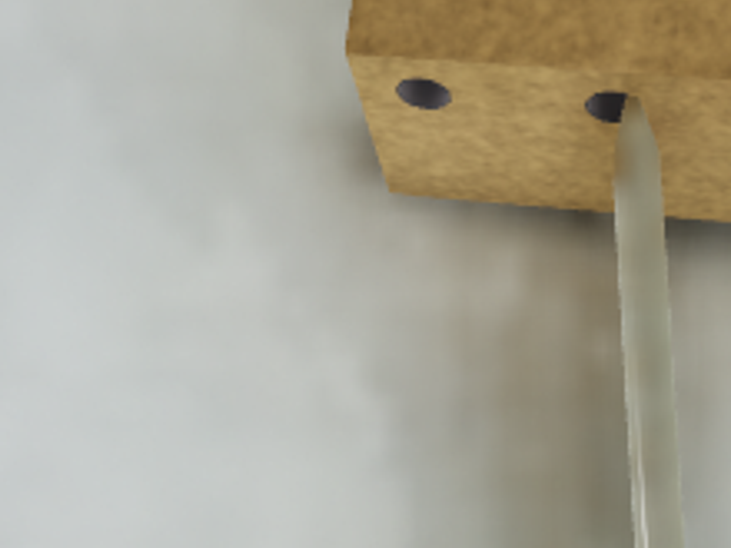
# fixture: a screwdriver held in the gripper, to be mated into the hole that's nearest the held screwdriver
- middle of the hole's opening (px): (613, 107)
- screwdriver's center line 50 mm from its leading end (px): (655, 454)
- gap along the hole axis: 1.6 mm
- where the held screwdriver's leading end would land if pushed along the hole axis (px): (633, 89)
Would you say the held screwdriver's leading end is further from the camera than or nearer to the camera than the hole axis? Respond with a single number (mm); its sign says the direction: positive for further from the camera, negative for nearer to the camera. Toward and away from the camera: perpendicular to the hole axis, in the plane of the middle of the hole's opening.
-5.0
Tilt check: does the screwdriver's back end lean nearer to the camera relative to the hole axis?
yes
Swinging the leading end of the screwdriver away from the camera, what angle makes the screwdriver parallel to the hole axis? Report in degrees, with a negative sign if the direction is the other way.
-3.0
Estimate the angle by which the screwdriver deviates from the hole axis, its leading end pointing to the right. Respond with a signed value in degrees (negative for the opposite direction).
-10.8
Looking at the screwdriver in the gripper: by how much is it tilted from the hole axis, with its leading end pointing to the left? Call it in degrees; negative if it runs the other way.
10.8
